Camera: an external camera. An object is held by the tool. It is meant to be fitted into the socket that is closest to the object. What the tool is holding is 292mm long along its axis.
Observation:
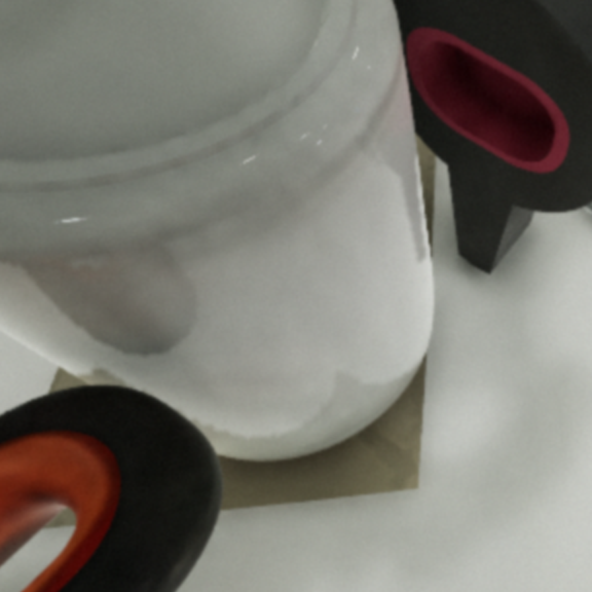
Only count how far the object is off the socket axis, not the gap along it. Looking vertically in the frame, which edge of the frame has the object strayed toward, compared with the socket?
The bottom edge
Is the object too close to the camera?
No.
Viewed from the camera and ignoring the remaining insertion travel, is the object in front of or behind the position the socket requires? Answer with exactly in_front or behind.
behind
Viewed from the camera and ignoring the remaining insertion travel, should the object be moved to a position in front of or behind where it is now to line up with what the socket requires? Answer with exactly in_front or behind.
in_front
